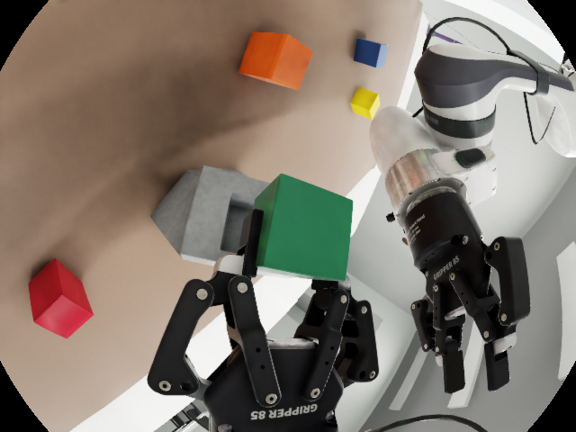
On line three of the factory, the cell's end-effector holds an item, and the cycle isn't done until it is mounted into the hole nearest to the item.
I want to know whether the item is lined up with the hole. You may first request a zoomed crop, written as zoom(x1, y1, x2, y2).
zoom(190, 170, 360, 340)
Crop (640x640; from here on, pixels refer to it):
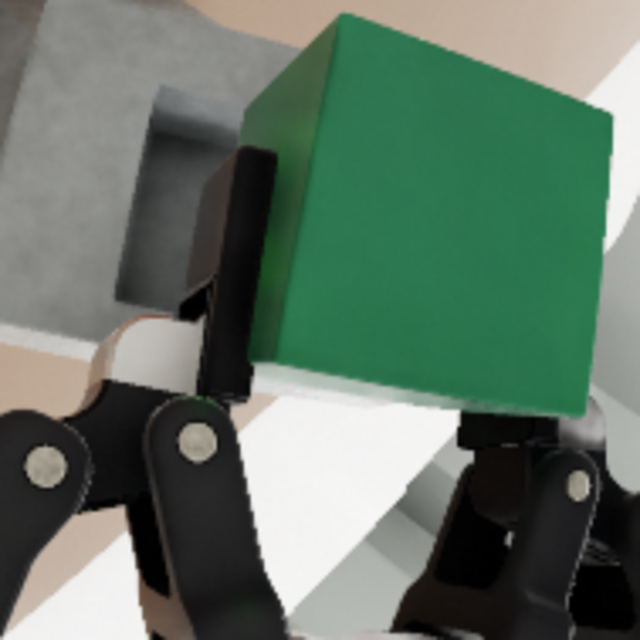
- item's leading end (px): (339, 261)
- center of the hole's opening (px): (245, 213)
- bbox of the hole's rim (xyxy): [112, 84, 362, 344]
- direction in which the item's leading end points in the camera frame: [-0.41, 0.21, 0.89]
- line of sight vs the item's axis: 23°
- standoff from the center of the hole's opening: 29.1 mm
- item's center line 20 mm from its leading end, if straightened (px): (381, 235)
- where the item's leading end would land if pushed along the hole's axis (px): (292, 290)
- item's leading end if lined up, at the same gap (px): (284, 171)
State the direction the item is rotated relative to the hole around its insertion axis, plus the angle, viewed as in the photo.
clockwise, 2°
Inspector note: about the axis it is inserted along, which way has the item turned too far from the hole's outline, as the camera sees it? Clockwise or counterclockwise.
clockwise
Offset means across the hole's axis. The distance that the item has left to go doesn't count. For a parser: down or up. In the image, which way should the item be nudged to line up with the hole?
up
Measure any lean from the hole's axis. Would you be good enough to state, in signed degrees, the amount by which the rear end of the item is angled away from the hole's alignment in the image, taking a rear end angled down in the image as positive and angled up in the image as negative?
+6°
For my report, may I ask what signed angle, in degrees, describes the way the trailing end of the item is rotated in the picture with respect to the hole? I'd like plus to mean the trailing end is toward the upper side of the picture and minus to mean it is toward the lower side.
-6°
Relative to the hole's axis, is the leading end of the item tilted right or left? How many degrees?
2° left
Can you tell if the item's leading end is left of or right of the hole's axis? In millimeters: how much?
11.3 mm right
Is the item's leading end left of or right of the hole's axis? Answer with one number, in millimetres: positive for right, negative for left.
+11.3
